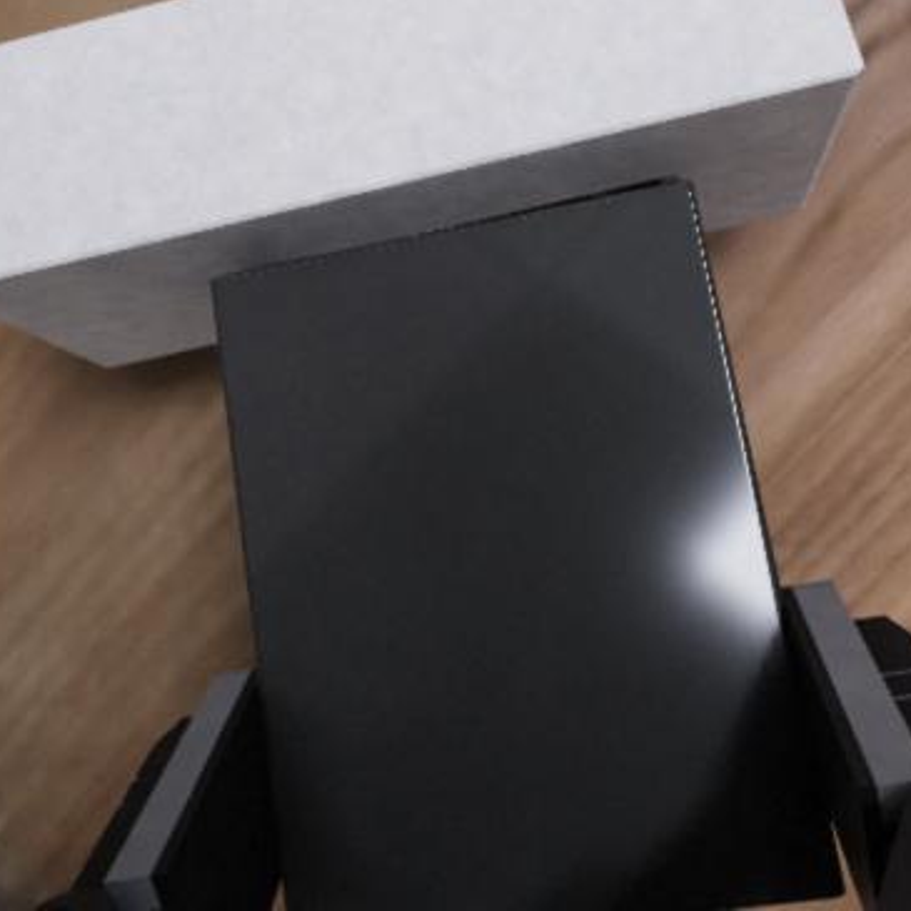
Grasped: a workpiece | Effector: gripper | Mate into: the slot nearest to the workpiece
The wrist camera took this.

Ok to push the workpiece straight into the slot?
Not yet. Tilt the workpiece's rear end 8° to the near side, pivoting on its leading end. Move the workpiece 15.9 mm to the far side. Then push it straight in.
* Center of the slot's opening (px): [458, 253]
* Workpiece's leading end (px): [454, 238]
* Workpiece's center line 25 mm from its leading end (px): [483, 409]
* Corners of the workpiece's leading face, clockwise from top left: [207, 271], [691, 170], [684, 207], [259, 294]
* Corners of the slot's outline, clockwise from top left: [222, 279], [679, 173], [673, 228], [273, 319]
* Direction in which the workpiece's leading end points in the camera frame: [-0.17, -0.97, 0.18]
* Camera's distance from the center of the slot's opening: 15.7 cm
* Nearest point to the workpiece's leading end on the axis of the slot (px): [463, 275]
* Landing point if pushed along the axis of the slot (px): [449, 213]
